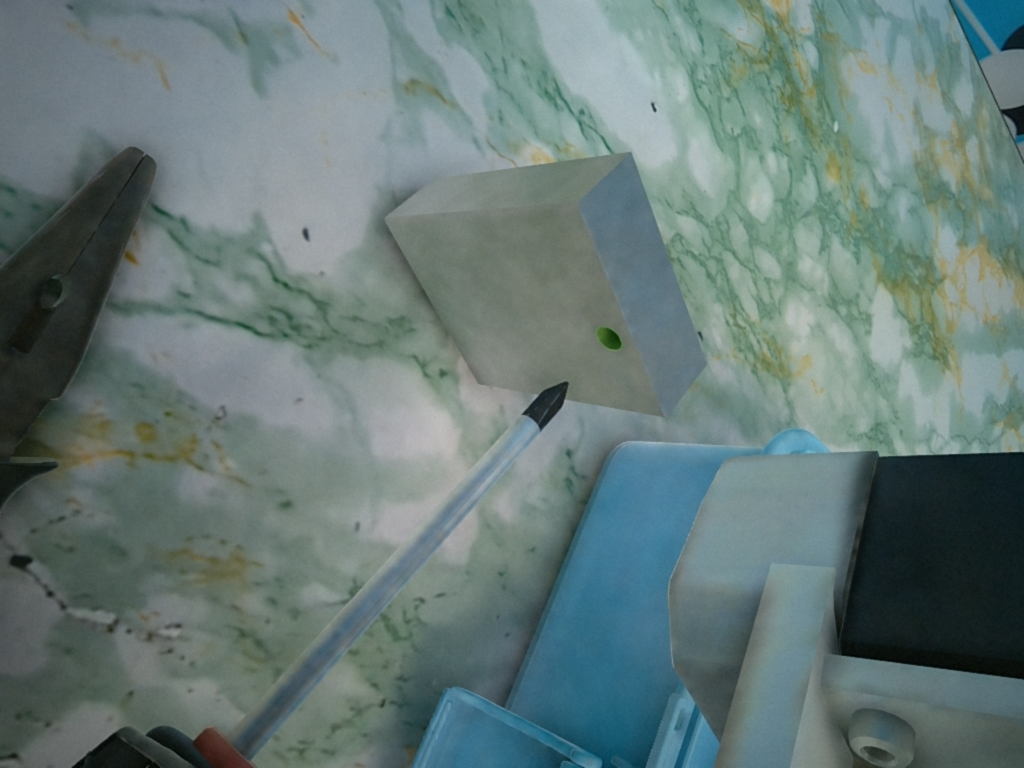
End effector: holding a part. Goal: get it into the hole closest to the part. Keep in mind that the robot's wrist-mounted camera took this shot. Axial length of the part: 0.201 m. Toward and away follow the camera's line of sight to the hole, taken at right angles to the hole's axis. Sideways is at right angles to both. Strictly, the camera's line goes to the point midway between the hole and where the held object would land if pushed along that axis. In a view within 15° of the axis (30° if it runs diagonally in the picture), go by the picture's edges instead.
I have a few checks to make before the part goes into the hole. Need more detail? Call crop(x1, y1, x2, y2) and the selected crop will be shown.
crop(490, 280, 680, 470)
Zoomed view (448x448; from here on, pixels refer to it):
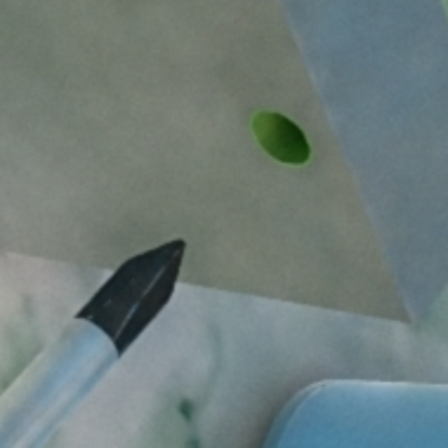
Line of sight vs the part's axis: 58.4 degrees
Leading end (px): [181, 242]

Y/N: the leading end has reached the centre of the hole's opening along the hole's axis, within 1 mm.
No
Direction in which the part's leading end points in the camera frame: [0.61, -0.63, 0.48]
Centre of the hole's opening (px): [280, 138]
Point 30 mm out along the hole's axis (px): [105, 338]

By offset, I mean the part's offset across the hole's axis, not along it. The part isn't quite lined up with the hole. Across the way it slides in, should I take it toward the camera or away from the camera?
toward
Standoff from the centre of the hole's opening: 12 mm
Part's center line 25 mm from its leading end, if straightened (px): [31, 413]
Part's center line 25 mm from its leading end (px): [30, 411]
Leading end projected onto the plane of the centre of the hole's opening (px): [249, 165]
